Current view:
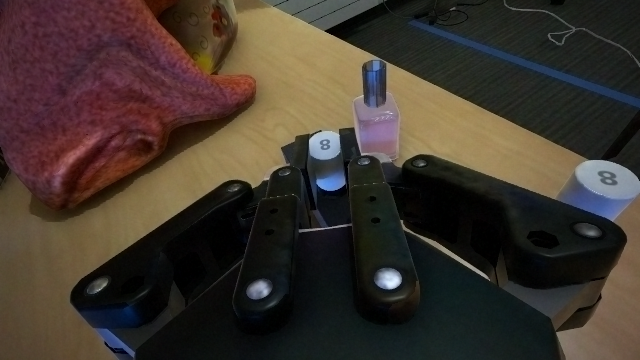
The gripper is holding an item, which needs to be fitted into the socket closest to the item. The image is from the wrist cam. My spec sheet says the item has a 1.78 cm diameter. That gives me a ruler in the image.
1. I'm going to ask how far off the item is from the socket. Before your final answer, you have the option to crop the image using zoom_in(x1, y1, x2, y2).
zoom_in(240, 100, 380, 240)
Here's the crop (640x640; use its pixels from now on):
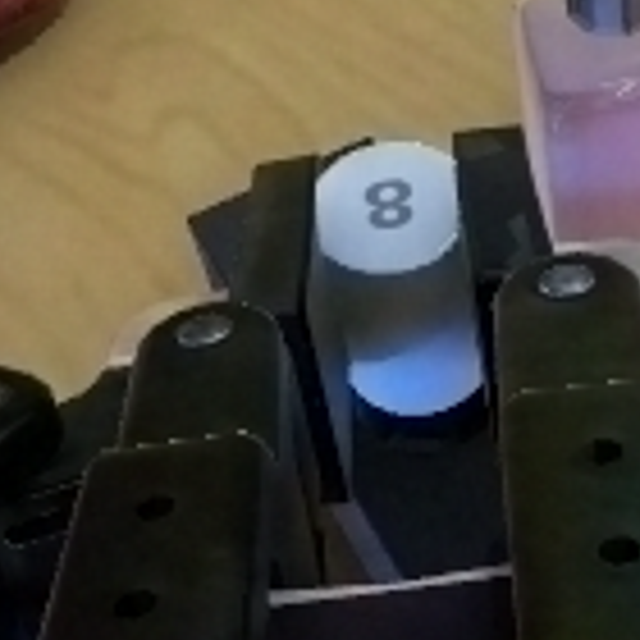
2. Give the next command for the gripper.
Swing the item's tail end 9° further from the camera, pivoting on its lower end. Shift the item 3.4 mm further from the camera. Then guide it straight in.
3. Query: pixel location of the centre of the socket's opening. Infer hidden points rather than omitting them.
(430, 390)
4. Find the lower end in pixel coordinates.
(418, 349)
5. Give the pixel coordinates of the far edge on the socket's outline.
(418, 334)
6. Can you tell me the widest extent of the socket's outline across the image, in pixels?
153
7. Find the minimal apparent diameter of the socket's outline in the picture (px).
117
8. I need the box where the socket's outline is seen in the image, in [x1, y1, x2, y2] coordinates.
[354, 333, 506, 451]
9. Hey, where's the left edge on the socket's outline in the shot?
(355, 405)
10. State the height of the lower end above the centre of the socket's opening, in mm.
11.8
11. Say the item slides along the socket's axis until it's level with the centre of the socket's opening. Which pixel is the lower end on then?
(431, 411)
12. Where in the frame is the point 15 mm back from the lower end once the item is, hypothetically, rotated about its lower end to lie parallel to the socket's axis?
(400, 259)
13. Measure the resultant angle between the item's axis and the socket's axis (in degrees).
9
